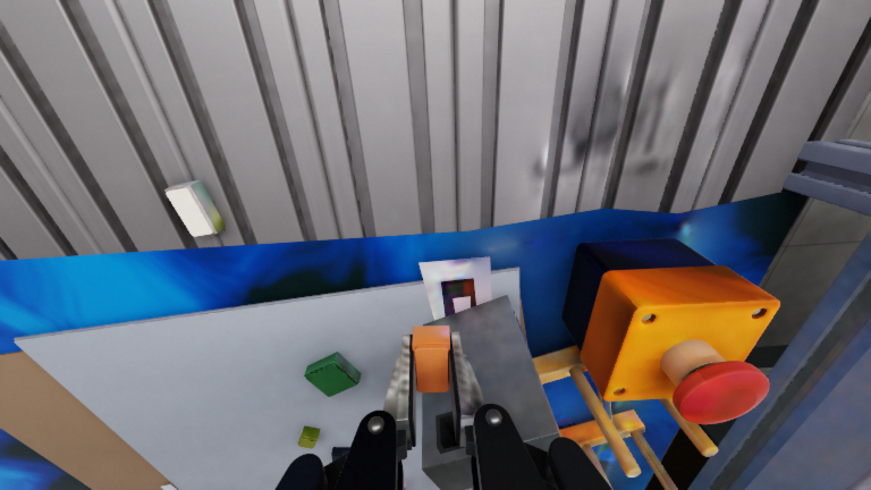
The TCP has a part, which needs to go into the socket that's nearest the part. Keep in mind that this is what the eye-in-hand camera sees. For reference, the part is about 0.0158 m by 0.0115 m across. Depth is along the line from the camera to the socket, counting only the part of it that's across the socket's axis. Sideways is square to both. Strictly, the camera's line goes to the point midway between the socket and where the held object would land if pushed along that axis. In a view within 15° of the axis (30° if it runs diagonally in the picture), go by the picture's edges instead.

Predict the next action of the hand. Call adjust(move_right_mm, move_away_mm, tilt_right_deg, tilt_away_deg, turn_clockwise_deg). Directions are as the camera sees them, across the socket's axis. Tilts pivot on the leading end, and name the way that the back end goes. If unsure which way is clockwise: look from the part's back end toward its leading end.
adjust(-2.4, -0.4, -19, 14, -1)

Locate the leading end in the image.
[432, 382]

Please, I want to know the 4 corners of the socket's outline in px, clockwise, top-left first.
[439, 418], [474, 407], [479, 439], [440, 449]

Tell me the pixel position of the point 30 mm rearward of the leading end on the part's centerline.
[431, 338]

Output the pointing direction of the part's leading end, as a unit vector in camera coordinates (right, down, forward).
[0.02, 0.85, 0.53]

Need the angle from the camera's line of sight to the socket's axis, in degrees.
35 degrees

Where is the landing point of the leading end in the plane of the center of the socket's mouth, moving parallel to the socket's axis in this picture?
[461, 424]

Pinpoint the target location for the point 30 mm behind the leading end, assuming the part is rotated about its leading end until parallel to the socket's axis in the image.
[404, 341]

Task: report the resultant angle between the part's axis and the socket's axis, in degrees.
23 degrees
